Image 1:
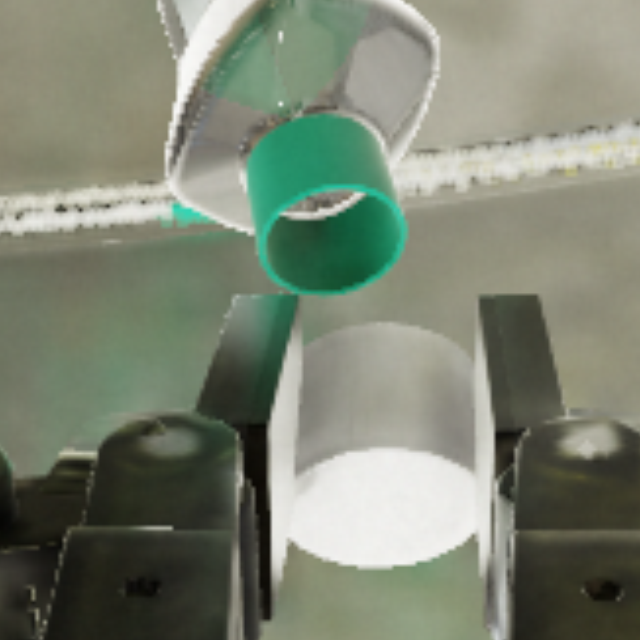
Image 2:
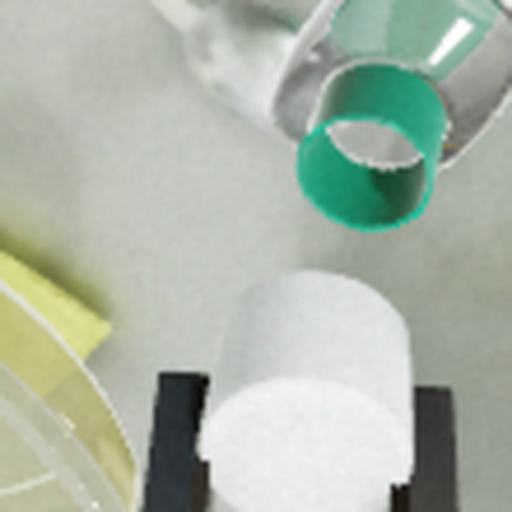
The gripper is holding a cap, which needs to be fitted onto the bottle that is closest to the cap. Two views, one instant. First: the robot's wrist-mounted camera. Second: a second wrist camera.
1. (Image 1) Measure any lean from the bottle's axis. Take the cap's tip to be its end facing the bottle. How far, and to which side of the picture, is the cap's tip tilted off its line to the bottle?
9.3° to the right

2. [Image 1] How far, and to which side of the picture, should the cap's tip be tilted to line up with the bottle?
9.3° to the left

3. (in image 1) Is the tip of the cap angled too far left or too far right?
Too far right

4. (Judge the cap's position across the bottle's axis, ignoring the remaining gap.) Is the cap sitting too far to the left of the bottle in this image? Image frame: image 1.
No

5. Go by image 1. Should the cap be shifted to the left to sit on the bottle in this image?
Yes

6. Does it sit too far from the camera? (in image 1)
No.

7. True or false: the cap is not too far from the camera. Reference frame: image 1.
True

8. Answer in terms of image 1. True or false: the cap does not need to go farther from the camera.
False
